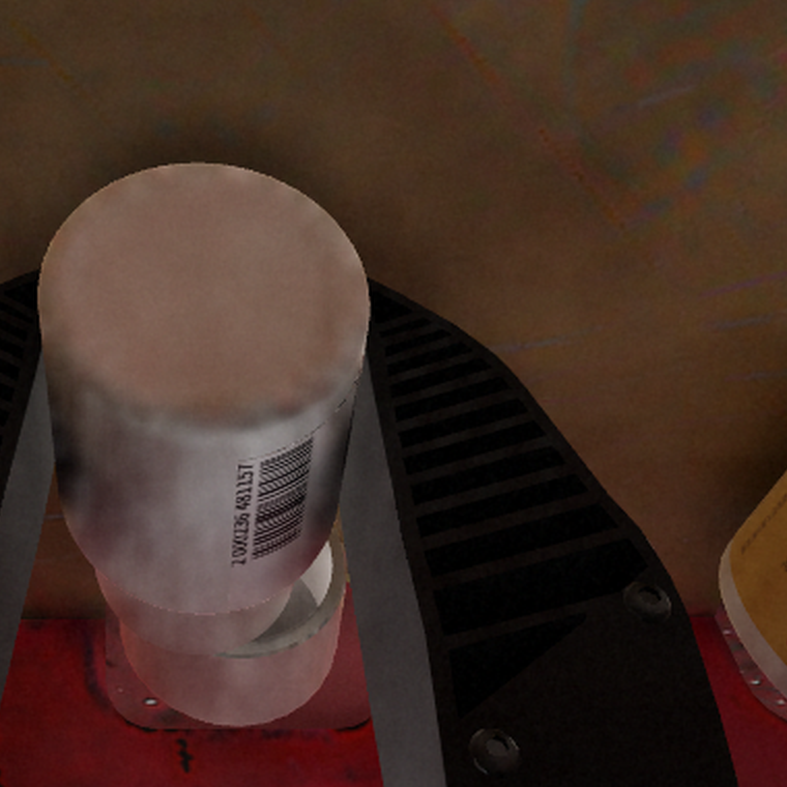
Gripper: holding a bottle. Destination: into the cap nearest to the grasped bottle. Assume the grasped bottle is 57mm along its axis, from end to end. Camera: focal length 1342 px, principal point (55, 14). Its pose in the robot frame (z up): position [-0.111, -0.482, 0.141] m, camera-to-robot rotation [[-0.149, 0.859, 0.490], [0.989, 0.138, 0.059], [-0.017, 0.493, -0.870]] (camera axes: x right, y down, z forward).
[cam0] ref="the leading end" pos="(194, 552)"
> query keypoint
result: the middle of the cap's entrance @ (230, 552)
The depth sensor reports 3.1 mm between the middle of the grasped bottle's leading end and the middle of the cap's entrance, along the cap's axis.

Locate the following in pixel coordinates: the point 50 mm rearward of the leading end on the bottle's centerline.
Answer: (200, 320)
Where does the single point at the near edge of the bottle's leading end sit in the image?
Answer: (188, 654)
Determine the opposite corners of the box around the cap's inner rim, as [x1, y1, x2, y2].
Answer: [131, 473, 331, 641]
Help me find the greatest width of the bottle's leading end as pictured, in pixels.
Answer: 204 px
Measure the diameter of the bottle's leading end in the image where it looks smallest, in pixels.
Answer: 190 px
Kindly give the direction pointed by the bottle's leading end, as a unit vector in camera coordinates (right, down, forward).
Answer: [0.05, 0.75, 0.66]
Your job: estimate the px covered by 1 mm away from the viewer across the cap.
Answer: 6.3
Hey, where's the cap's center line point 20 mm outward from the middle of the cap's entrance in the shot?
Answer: (236, 445)
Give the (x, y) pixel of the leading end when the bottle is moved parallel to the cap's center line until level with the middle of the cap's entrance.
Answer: (193, 568)
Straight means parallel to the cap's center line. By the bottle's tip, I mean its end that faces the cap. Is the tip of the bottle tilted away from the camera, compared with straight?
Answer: Yes
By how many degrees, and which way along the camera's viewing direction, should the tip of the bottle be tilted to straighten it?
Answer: 12° toward the camera
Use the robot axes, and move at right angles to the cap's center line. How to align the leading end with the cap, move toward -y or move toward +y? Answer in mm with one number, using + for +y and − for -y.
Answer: +5.0
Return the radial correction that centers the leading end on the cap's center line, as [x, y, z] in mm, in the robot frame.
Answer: [-0.9, 5.0, -2.4]
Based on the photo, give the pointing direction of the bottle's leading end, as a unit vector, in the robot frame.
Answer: [0.96, 0.20, -0.20]
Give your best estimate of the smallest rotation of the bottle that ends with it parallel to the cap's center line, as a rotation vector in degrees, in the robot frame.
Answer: [2, -11, -1]
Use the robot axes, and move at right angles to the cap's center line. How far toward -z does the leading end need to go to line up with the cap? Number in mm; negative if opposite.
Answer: +2.4
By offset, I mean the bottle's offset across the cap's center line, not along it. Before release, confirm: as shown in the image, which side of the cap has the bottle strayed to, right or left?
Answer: Left
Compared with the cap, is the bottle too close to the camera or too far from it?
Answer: Too close
